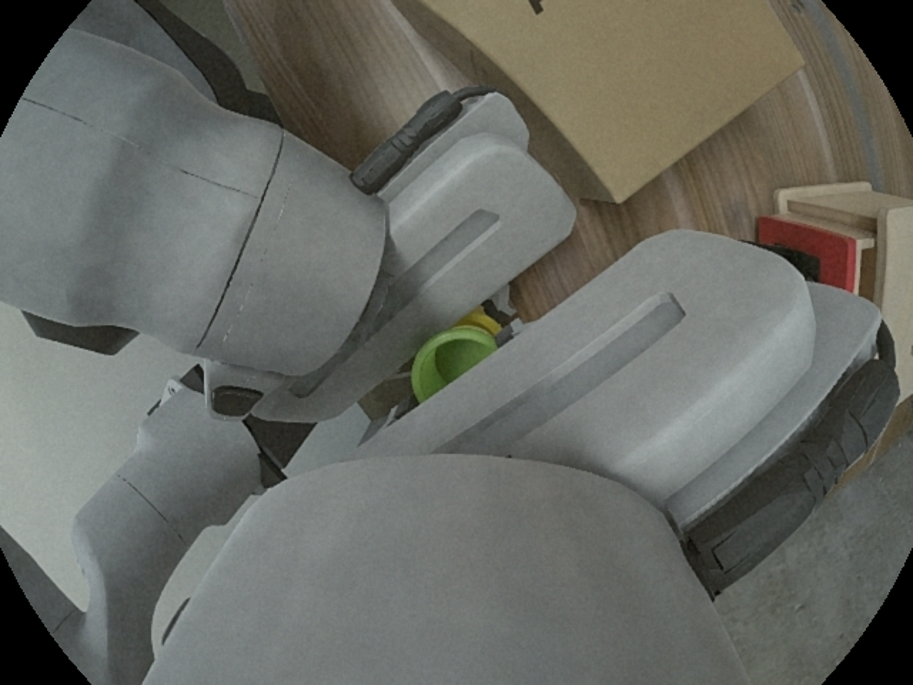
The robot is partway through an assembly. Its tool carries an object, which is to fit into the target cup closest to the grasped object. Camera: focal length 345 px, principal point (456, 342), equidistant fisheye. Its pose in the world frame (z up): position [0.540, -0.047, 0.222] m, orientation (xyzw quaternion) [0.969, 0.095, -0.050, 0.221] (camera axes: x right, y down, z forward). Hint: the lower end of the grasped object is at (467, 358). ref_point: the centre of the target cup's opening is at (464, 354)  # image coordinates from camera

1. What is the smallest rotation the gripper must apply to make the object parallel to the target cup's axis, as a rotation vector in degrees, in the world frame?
[11, -1, 0]
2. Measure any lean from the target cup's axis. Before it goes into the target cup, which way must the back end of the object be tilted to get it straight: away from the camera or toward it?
The back end must be tilted 11° away from the camera.
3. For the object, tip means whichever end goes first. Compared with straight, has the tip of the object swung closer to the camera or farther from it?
farther
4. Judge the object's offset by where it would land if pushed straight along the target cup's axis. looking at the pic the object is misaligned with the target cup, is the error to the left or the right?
to the right
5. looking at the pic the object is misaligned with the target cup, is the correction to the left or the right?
to the left
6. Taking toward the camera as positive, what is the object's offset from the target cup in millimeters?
2.4 mm
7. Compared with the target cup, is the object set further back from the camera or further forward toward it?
Further forward
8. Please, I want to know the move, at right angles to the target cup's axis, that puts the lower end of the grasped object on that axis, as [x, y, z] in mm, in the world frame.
[-2.1, -2.3, 0.0]
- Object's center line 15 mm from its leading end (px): (465, 366)
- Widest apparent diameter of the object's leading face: 68 px
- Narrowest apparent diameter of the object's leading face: 65 px
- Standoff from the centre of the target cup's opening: 9.5 mm
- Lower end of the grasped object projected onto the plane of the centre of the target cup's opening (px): (468, 351)
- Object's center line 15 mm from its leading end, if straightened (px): (464, 371)
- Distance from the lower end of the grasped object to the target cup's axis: 3.1 mm
